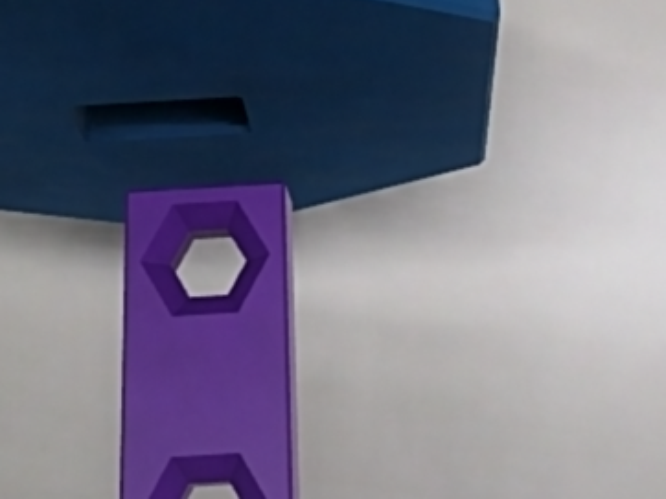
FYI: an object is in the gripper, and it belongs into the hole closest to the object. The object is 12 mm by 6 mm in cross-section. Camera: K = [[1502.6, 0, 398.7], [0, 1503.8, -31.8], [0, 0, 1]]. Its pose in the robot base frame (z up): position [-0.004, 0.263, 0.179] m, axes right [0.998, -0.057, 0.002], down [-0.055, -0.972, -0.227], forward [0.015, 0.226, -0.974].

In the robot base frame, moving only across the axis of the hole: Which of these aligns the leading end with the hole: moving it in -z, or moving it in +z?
-z
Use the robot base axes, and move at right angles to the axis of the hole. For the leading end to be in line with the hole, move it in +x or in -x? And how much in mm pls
-x, 4.8 mm
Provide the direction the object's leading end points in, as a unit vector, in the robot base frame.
[0.00, 0.98, -0.18]
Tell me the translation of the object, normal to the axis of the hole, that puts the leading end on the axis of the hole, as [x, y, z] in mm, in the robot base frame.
[-4.8, -1.4, -5.7]
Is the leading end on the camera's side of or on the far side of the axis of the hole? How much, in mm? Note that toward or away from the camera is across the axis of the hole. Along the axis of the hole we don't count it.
Camera's side, 6.5 mm
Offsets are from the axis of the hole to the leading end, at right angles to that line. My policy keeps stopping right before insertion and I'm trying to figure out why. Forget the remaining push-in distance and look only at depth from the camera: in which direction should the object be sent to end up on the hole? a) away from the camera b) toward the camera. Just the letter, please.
a
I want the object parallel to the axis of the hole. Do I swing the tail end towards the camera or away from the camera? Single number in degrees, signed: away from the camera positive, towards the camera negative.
-3
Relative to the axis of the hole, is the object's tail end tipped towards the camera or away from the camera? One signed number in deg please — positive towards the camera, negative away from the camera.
-3
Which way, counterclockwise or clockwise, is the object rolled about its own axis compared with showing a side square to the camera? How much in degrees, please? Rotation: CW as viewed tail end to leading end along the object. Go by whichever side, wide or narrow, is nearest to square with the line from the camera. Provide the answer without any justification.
Counterclockwise, 8°
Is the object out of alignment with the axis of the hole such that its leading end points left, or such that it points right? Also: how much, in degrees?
0°
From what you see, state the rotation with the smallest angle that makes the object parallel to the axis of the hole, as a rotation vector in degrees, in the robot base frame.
[-3, 0, 0]
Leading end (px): (210, 195)
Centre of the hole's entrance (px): (161, 120)
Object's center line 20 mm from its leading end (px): (211, 468)
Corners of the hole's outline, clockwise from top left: (65, 106), (241, 96), (252, 132), (85, 142)
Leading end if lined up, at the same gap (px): (159, 222)
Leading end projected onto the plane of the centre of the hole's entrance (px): (210, 89)
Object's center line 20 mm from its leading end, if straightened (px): (209, 466)
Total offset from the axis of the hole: 7.6 mm
